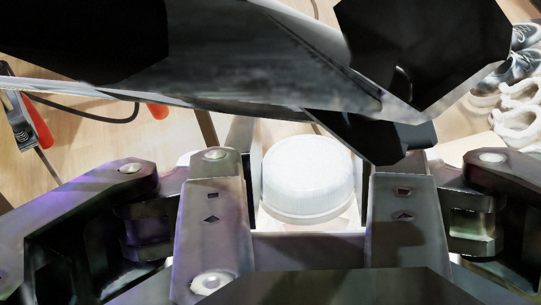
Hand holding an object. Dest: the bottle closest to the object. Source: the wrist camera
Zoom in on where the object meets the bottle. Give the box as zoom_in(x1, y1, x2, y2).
zoom_in(210, 80, 410, 280)
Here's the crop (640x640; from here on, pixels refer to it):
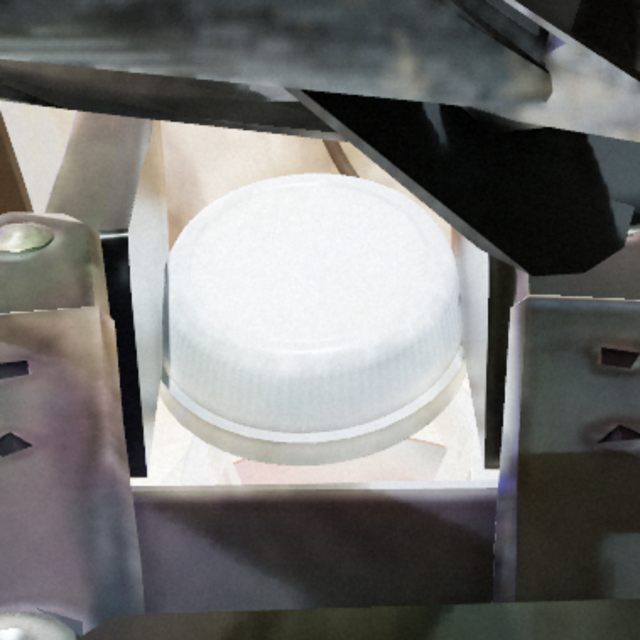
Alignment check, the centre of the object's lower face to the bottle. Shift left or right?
right
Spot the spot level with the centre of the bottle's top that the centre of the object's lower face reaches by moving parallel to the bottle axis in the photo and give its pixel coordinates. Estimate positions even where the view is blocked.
(313, 377)
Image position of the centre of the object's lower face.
(310, 349)
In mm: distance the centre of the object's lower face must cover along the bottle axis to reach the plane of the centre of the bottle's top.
4.9 mm
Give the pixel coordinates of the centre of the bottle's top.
(336, 429)
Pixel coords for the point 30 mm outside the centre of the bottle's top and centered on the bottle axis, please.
(320, 235)
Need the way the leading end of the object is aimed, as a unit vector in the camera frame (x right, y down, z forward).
[0.07, 0.75, 0.66]
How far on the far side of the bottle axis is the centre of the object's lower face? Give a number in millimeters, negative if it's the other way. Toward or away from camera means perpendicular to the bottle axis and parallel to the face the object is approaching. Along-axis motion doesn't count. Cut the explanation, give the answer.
6.0
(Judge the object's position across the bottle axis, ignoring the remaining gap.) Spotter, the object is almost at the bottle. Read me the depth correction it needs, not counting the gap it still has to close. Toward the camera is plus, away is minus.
+6.0 mm
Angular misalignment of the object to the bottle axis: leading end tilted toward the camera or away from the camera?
toward
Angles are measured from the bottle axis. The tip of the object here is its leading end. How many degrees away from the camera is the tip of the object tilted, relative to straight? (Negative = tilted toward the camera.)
-11°
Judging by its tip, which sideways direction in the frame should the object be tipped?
Right
